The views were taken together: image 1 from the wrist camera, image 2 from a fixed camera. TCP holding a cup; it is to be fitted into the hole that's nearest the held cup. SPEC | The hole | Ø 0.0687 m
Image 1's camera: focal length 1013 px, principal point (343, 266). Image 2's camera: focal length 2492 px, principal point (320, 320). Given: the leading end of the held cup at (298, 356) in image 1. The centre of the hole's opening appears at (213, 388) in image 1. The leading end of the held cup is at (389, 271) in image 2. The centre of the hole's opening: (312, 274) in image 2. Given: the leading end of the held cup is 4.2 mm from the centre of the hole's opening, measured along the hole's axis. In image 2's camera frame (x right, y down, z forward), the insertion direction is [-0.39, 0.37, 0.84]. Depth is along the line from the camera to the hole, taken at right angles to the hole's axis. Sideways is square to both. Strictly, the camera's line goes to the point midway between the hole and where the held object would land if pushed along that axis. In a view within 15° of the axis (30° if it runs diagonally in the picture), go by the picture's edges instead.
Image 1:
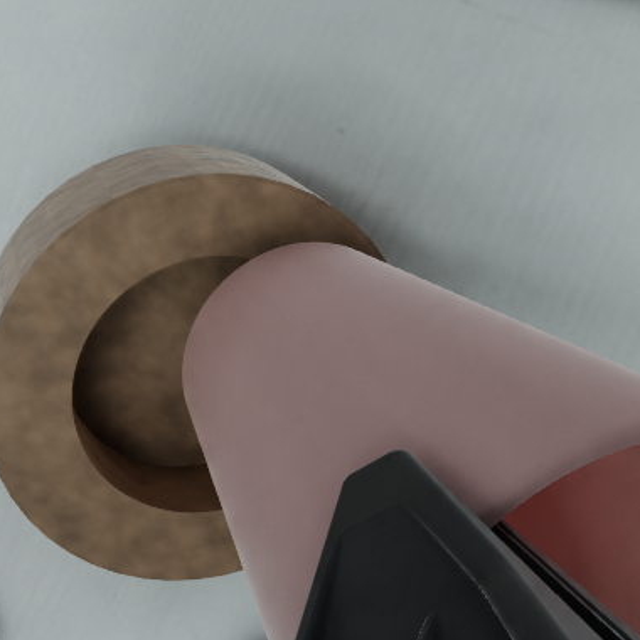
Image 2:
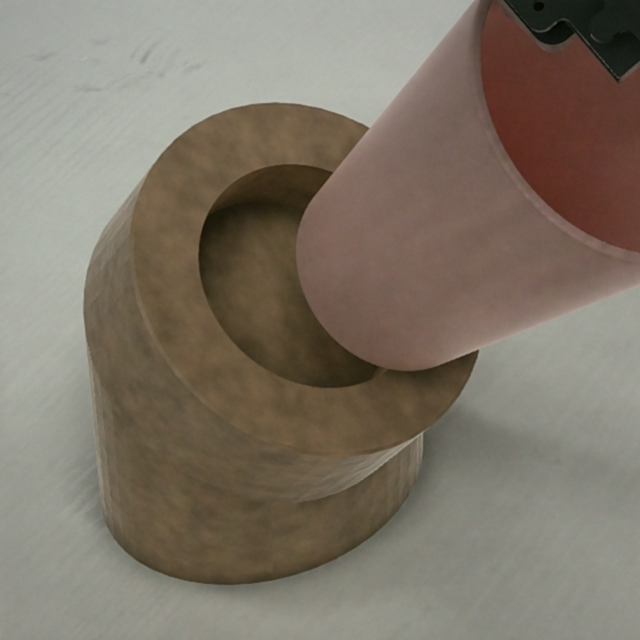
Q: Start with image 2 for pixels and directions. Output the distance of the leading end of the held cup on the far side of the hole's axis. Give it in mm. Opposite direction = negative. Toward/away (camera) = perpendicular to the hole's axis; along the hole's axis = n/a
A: 16.9

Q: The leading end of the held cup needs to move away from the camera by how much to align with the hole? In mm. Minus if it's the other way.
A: -16.9

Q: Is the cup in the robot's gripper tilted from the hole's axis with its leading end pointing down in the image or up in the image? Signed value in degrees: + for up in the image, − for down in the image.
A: 4

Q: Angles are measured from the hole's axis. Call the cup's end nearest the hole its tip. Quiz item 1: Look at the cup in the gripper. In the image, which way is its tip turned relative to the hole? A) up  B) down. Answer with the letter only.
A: A
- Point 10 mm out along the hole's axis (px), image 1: (222, 404)
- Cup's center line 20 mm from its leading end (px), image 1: (329, 388)
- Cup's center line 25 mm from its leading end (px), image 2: (430, 240)
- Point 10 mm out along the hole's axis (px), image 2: (326, 260)
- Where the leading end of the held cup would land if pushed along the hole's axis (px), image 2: (383, 276)
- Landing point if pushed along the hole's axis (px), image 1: (293, 350)

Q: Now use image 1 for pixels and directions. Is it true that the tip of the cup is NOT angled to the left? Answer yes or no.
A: no

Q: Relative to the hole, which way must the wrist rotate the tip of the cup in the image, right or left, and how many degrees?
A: Right, 3 degrees

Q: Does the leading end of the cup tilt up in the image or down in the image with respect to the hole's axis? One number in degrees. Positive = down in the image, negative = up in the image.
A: -2

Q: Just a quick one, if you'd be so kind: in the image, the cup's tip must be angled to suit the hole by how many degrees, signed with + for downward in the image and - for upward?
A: +2°
